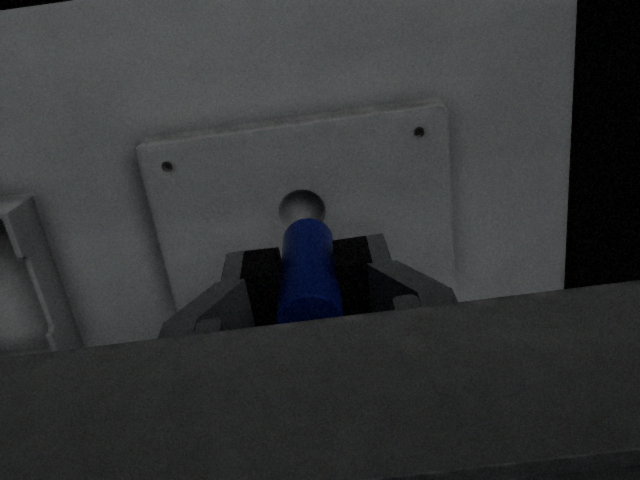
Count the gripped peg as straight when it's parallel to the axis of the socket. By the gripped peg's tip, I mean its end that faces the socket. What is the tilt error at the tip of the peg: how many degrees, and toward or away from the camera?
2° toward the camera

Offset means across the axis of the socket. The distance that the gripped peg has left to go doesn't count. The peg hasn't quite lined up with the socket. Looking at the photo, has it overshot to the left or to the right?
It has overshot to the right.
